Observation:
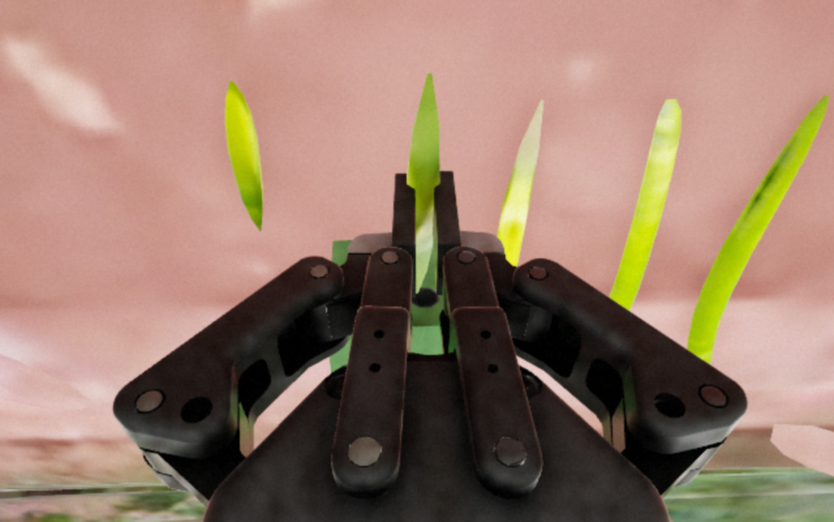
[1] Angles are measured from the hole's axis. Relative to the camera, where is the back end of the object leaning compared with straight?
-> Toward the camera
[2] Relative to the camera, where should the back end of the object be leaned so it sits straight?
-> Away from the camera
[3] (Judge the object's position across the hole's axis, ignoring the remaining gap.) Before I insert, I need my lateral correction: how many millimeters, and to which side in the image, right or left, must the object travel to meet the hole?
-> 3.0 mm, right
